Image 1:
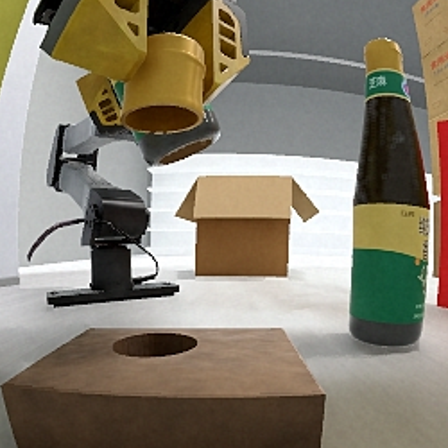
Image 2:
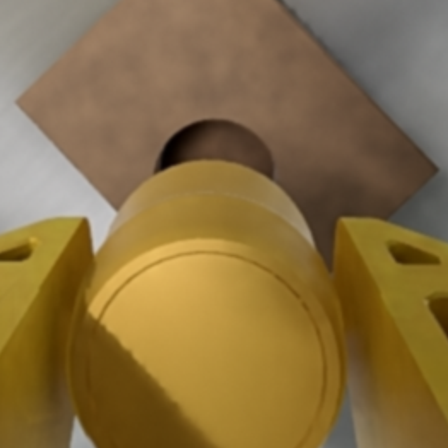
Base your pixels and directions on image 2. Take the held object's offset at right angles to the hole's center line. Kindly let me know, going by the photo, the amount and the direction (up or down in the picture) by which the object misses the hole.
Up, 6.2 mm

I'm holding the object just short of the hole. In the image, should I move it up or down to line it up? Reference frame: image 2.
down

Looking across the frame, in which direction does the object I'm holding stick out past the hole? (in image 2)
To the right.

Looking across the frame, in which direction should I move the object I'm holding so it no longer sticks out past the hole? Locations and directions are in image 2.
To the left.
